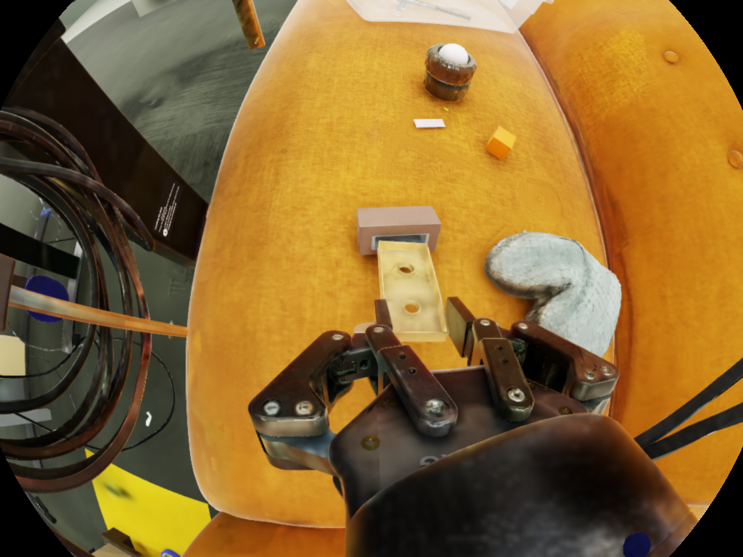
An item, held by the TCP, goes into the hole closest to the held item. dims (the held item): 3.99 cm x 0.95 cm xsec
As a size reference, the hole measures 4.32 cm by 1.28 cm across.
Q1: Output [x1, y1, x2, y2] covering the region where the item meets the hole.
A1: [320, 150, 510, 340]
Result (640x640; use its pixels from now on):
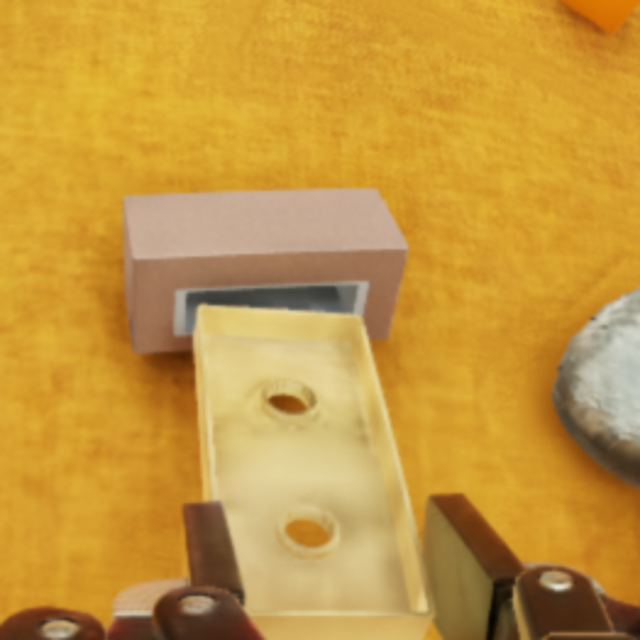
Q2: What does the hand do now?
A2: Tilt the item's tail end 5° right and 3° away from the camera, pivoting on its leading end. Turn it 3° counterclockwise, as seen from its tail end. Move the item 0.17 cm away from the camera. Then slide it straight in.
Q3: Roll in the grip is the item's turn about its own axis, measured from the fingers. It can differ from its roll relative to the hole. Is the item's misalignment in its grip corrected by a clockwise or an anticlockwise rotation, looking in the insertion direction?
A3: Anticlockwise
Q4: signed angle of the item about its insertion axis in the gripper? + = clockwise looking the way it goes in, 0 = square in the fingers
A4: +4°
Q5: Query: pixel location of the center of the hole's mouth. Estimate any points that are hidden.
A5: (271, 308)
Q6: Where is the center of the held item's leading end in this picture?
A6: (277, 324)
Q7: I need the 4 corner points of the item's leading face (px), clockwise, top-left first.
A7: (196, 303), (362, 314), (354, 344), (193, 335)
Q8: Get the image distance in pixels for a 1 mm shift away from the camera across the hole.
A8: 3.1
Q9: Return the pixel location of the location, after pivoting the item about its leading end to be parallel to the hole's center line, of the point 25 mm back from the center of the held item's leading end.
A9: (300, 395)
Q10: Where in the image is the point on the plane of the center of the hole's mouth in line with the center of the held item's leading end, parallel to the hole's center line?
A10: (270, 303)
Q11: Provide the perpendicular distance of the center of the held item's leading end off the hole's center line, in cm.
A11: 0.17
